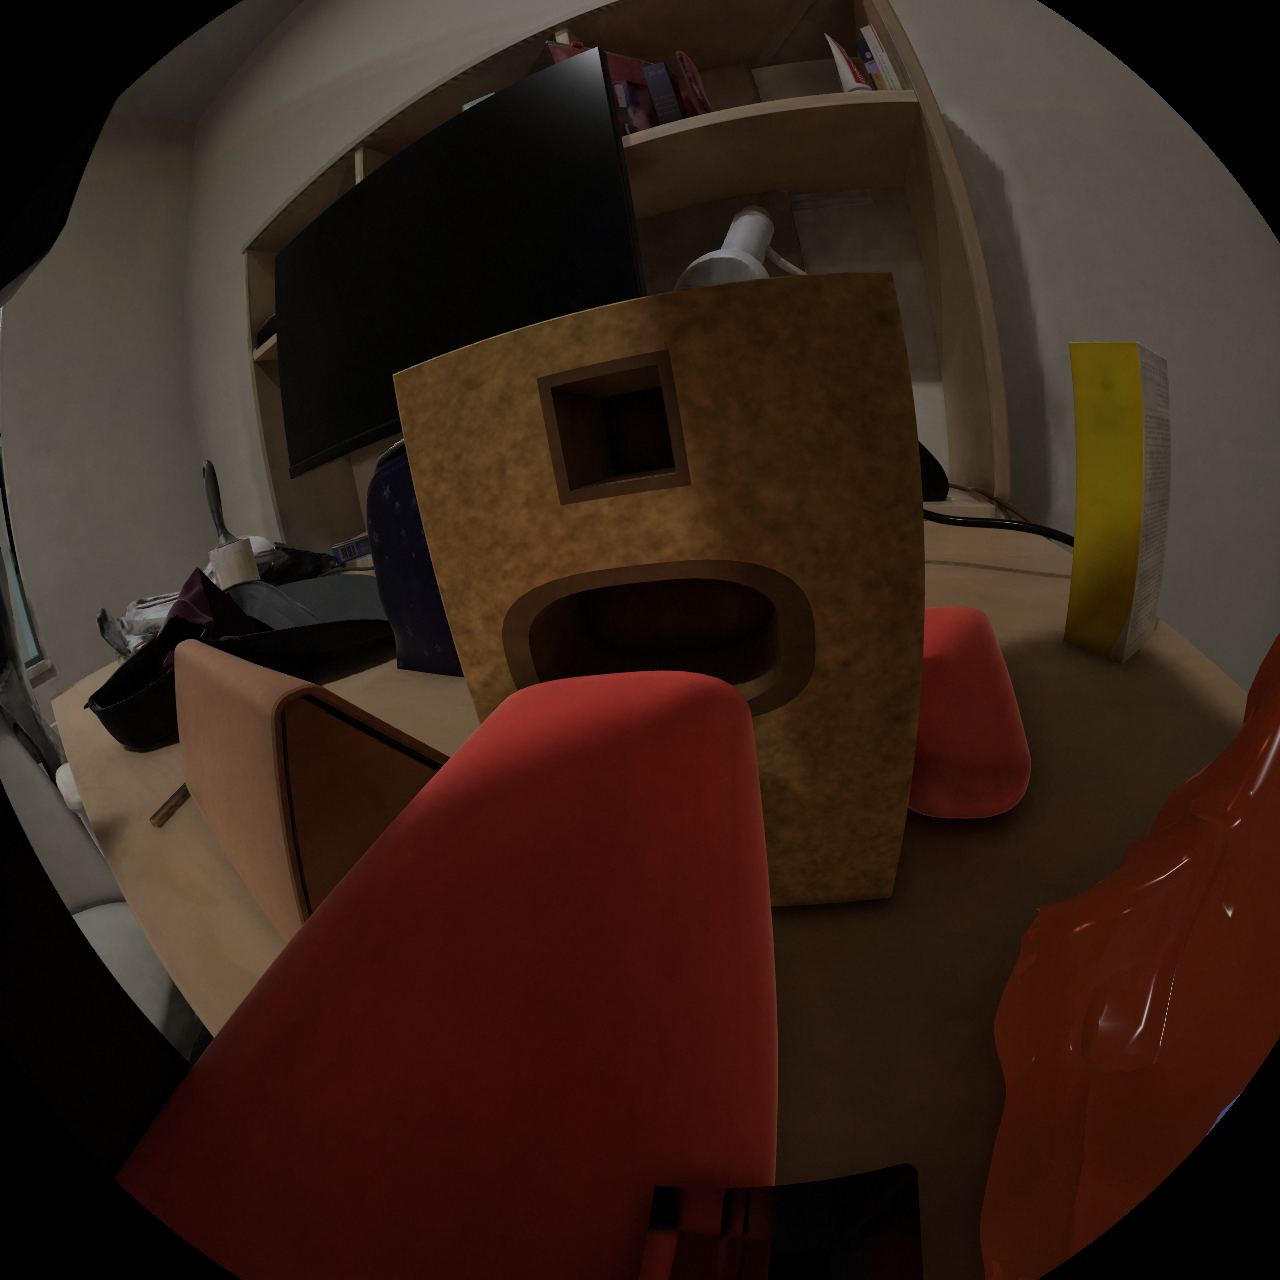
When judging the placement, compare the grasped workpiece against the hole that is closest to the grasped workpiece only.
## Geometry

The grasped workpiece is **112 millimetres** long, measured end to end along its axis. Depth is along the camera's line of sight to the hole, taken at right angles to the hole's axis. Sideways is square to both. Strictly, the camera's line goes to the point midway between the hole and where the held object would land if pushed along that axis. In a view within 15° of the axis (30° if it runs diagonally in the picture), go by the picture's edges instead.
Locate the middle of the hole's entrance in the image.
(651, 651)
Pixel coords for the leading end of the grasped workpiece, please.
(618, 741)
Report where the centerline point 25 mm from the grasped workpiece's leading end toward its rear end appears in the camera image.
(578, 845)
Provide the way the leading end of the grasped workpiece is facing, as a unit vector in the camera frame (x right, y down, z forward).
[0.14, -0.30, 0.94]
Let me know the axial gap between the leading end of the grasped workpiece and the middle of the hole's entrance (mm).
10 mm
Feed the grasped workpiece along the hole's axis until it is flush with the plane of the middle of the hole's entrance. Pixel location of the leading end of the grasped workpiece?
(631, 709)
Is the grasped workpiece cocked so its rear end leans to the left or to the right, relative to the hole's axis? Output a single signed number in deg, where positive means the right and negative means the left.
+1
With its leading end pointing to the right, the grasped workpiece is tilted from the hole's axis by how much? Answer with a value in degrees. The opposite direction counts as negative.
-1
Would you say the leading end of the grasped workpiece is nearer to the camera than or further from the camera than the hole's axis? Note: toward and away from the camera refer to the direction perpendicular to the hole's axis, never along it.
further
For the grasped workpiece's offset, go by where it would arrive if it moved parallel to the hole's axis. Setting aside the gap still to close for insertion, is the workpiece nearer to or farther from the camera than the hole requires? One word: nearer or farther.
farther
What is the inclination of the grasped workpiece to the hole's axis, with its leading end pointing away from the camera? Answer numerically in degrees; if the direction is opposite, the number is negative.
+6
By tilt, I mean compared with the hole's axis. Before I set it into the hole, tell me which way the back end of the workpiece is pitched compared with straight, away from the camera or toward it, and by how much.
Toward the camera by 6°
